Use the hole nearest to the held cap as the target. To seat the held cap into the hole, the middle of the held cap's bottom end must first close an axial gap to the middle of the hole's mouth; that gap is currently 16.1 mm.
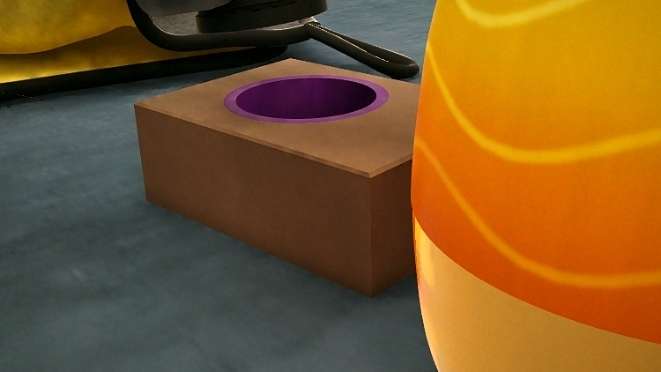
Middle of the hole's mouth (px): [306, 96]
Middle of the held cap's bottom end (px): [263, 20]
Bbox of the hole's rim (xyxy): [236, 77, 376, 118]
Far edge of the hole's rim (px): [303, 78]
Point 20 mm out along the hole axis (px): [302, 5]
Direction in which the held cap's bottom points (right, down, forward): [0.16, 0.93, 0.32]
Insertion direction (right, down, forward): [0.03, 0.92, 0.40]
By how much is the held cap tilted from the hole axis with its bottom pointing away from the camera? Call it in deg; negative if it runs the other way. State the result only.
-5
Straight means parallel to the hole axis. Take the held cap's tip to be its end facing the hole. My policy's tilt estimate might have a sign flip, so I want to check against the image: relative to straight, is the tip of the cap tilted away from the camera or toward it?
The tip is tilted toward the camera.
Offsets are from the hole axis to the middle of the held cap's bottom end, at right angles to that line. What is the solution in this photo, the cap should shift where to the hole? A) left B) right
B
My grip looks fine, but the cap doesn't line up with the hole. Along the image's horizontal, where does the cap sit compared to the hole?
To the left of it.
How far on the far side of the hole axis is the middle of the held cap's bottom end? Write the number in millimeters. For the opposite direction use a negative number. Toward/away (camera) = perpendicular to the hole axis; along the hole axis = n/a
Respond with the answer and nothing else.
5.4
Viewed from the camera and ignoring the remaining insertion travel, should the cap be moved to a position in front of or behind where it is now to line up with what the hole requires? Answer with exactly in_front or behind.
in_front
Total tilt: 8°
